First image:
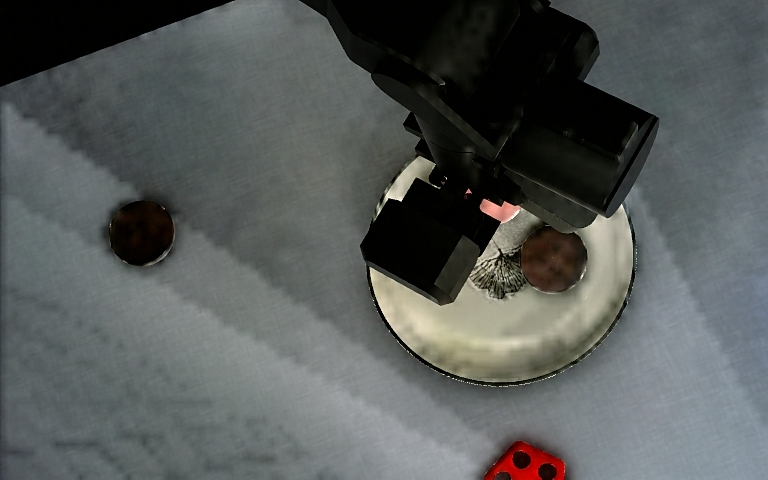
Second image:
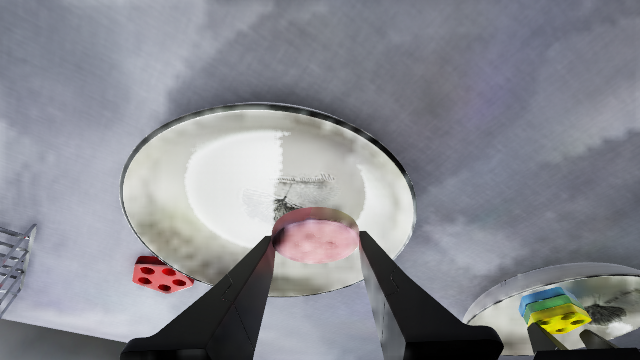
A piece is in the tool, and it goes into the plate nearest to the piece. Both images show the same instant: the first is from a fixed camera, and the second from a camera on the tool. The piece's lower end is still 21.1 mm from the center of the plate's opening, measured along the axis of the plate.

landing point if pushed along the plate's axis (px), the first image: [490, 199]
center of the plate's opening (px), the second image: [273, 230]
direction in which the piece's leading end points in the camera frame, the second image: [-0.01, -0.75, 0.66]
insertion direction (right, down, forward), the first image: [0.08, 0.23, 0.97]
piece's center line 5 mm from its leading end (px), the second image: [315, 239]
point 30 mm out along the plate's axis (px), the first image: [499, 242]
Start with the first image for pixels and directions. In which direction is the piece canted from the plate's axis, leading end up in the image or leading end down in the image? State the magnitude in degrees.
up, 3.3°
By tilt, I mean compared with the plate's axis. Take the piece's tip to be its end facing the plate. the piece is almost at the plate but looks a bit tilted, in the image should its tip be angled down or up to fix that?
its tip should be angled down.
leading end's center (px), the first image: [490, 191]
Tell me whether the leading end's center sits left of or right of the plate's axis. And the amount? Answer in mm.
left, 5.2 mm
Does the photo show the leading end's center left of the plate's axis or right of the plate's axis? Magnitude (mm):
left, 5.2 mm
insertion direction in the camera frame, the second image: [-0.01, -0.68, 0.73]
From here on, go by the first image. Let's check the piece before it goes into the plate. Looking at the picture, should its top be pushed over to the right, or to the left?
Left
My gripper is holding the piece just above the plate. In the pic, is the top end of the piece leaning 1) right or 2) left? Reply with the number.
1
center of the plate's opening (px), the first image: [499, 253]
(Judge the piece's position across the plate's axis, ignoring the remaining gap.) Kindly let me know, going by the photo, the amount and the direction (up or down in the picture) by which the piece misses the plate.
Up, 36.7 mm
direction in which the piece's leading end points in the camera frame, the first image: [0.00, 0.17, 0.99]
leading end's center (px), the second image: [315, 231]
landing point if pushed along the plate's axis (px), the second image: [315, 202]
